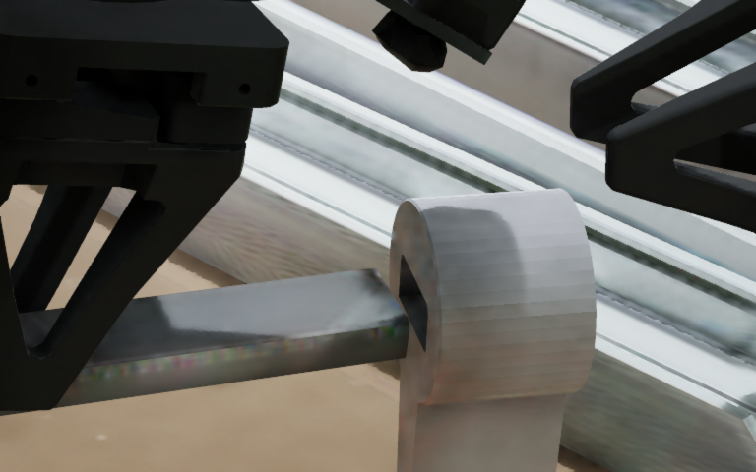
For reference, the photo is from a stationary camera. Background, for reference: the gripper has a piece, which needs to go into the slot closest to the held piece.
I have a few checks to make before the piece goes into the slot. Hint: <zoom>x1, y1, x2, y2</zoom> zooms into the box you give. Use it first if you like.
<zoom>20, 12, 480, 472</zoom>
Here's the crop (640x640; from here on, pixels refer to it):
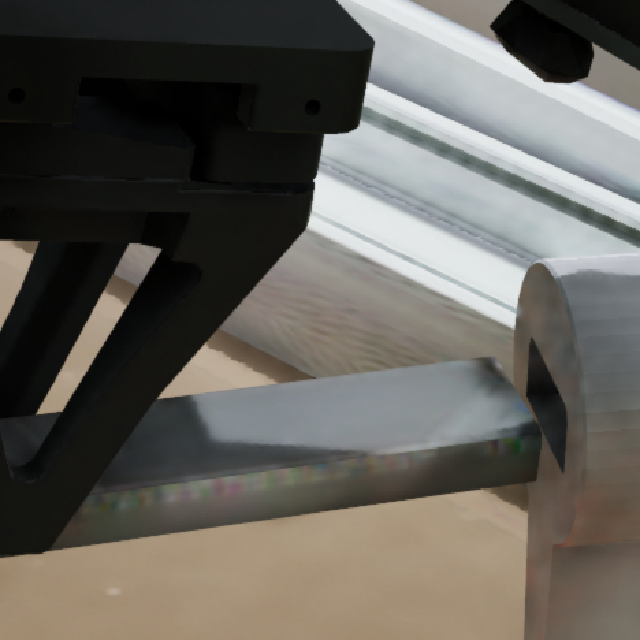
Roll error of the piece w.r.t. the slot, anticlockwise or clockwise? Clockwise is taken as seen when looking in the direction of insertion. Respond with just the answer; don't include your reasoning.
clockwise
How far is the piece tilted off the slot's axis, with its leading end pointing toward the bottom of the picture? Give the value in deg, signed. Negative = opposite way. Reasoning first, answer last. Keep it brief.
Leading end at [514, 415]
50 mm back along its center line: [238, 452]
If it were straight, that would be at [226, 437]
The difference has a component of 16.3 px toward the bottom of the picture
At about 5.97 px/mm, that's 16.3 / 5.97 = 2.7 mm
Its tail end leans asin(2.7 / 50) = 3° that way, so its leading end points toward the top of the picture
Answer: -3
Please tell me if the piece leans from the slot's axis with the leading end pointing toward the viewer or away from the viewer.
away
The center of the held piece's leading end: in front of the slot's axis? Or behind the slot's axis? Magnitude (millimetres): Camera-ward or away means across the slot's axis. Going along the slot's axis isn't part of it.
0.2 mm behind
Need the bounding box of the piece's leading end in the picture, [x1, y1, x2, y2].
[486, 357, 543, 475]
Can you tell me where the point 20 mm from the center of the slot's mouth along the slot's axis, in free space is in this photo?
[433, 411]
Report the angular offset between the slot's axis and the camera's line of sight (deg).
76
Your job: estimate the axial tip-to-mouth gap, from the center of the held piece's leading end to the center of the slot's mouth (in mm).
5.7
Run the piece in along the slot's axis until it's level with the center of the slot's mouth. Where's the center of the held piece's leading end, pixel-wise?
[547, 413]
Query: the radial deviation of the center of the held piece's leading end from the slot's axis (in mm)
1.7
